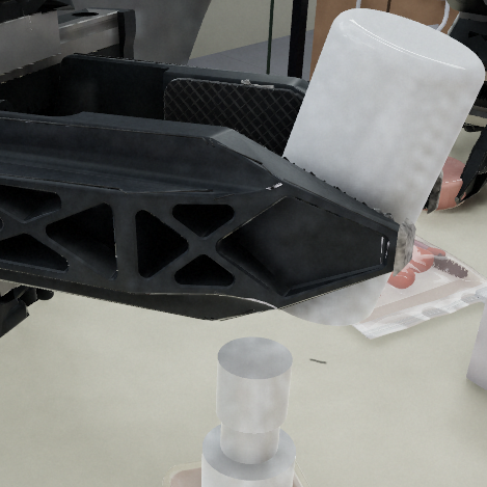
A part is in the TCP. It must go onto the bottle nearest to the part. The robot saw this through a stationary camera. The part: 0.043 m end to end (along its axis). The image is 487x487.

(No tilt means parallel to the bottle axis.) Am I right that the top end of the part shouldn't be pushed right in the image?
Yes

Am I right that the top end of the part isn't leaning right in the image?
No

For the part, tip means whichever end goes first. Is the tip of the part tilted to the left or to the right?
The tip is tilted to the left.

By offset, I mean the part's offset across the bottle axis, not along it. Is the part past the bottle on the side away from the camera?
No

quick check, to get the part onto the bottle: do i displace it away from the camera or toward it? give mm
away from the camera, 3 mm

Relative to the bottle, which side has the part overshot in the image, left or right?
Right

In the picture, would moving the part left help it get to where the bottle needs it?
Yes

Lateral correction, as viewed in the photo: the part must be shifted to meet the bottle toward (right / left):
Left
